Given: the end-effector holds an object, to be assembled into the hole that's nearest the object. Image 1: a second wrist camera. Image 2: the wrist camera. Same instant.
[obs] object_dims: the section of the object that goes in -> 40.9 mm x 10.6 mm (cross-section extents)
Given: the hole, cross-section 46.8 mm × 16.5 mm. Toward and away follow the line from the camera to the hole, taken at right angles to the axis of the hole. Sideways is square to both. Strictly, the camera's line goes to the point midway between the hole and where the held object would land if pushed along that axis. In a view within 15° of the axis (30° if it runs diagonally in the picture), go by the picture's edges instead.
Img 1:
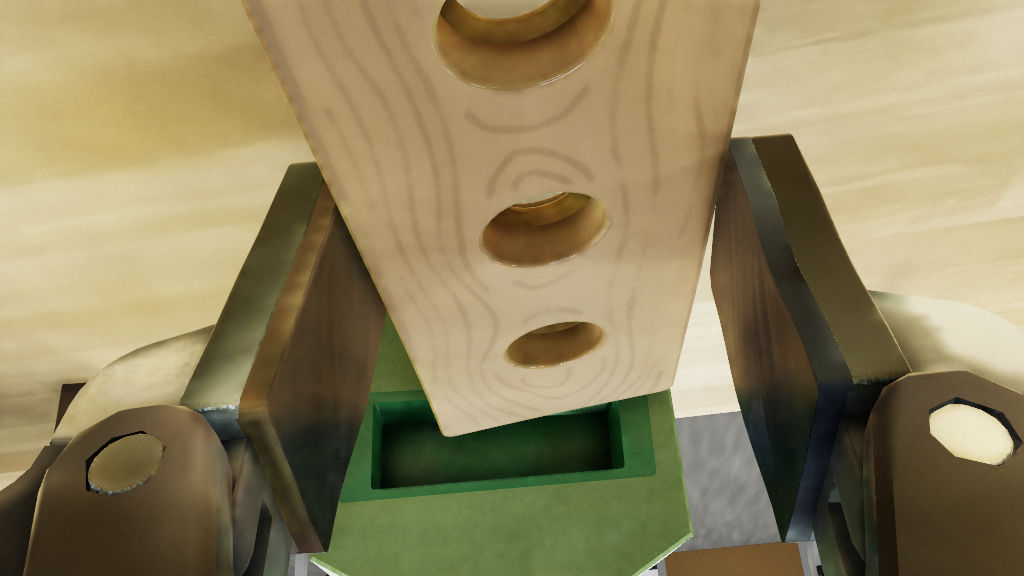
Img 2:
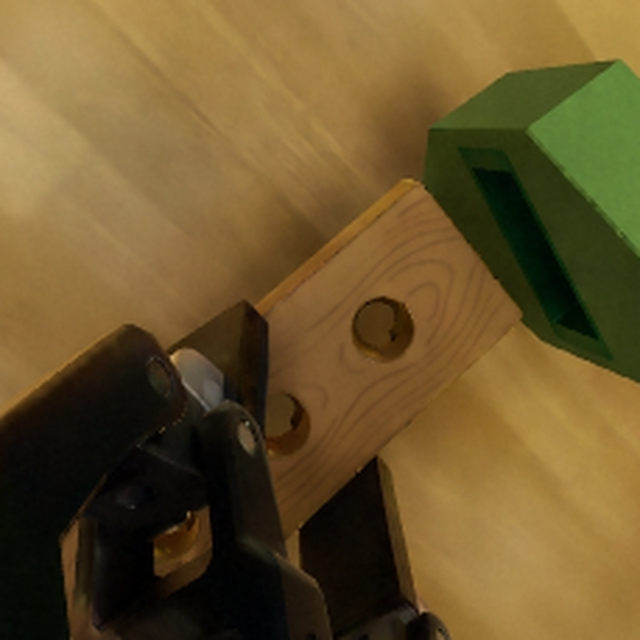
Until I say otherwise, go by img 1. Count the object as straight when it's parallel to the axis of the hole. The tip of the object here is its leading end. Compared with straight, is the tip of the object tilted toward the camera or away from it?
The tip is tilted 2° toward the camera.

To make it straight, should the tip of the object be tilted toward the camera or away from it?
The tip should be tilted 2° away from the camera.

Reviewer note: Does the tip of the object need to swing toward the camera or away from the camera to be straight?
The tip needs to swing 2° away from the camera.

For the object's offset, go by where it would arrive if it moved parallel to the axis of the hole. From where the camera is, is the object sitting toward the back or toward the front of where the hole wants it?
back

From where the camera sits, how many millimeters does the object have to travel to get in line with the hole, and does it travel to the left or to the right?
9 mm, to the left

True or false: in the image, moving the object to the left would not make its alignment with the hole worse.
True

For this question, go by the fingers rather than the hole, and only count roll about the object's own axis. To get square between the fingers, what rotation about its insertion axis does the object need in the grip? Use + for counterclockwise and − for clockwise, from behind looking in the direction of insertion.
-9°

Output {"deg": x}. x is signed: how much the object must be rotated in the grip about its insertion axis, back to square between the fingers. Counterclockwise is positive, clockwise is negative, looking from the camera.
{"deg": -9}

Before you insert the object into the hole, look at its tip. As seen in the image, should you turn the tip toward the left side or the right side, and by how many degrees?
The left side, 7 degrees

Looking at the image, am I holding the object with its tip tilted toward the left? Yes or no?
No

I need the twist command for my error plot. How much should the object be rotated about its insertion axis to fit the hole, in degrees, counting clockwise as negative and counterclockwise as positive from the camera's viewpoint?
-6°

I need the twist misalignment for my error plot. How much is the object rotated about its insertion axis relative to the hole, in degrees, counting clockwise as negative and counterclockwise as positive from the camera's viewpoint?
6°
